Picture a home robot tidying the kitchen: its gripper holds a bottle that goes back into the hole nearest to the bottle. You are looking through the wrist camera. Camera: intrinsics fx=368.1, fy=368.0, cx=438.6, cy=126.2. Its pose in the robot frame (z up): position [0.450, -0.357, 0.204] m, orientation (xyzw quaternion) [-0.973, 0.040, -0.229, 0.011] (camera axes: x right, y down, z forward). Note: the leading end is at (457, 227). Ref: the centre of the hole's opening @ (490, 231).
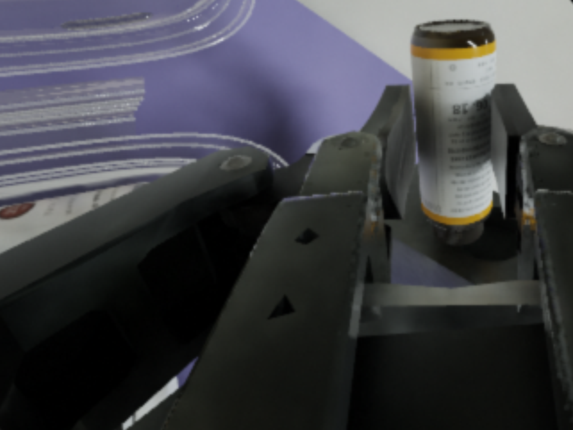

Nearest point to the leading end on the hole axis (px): (490, 225)
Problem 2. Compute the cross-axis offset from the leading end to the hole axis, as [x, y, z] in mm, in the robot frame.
[10.8, -0.3, 5.2]
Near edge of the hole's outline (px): (492, 261)
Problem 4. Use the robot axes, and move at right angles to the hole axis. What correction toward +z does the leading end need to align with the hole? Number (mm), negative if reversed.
5.2
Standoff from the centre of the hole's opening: 3.0 mm
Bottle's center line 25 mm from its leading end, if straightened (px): (455, 170)
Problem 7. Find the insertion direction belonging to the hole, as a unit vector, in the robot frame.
[0.20, -0.87, -0.45]
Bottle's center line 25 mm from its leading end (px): (455, 166)
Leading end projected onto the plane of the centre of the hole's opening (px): (457, 233)
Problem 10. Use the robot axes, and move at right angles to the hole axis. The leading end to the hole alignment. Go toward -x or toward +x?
+x
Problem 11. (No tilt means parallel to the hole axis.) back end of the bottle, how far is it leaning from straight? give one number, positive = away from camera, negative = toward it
+5°
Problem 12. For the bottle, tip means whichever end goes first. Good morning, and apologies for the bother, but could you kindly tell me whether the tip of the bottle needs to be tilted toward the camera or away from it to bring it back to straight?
Away
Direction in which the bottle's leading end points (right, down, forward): [0.04, 0.91, 0.41]
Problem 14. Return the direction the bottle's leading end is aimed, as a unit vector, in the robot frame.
[0.15, -0.91, -0.38]
